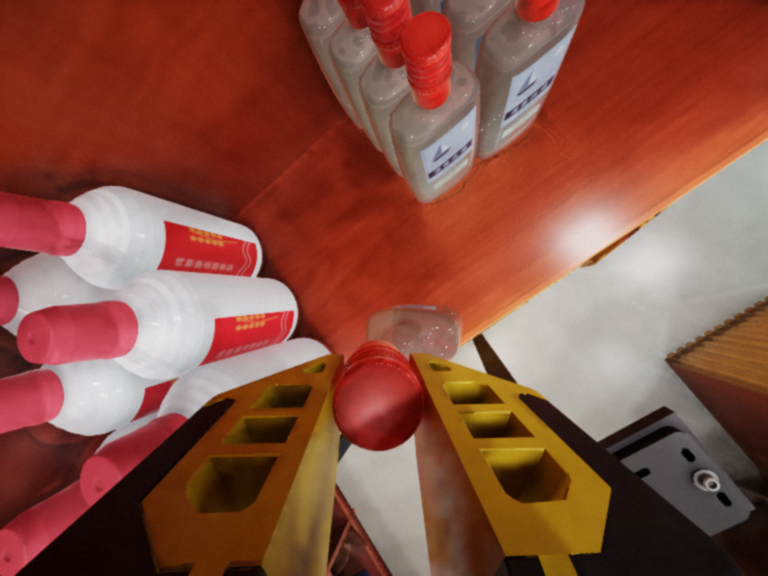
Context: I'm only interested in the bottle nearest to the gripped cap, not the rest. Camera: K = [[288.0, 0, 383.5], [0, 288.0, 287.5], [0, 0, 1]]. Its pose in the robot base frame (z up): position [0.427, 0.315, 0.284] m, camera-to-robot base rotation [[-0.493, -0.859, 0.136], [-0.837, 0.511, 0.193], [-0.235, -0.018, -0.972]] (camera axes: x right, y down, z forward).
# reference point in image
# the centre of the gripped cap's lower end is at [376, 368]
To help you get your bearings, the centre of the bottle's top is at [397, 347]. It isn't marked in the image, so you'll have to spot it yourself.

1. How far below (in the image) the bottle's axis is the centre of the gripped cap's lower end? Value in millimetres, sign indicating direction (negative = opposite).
1.9
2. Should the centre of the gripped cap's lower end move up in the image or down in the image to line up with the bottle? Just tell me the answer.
up
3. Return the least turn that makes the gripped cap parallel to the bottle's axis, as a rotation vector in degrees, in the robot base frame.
[-14, 7, 0]
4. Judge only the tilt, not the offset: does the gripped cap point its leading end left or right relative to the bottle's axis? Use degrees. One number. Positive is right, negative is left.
-16
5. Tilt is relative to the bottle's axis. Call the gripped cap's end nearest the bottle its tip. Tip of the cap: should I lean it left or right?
Right.
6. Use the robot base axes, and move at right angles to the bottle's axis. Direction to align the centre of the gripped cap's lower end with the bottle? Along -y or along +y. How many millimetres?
-y, 2.4 mm
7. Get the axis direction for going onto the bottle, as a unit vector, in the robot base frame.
[0.00, 0.00, -1.00]
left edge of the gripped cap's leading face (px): [348, 368]
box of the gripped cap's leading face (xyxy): [348, 339, 405, 396]
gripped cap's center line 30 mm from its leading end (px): [378, 396]
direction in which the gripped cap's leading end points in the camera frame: [-0.03, 0.03, 1.00]
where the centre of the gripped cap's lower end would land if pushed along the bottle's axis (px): [393, 351]
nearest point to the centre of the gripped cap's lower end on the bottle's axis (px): [381, 363]
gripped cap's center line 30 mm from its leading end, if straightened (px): [347, 396]
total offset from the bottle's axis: 2.5 mm
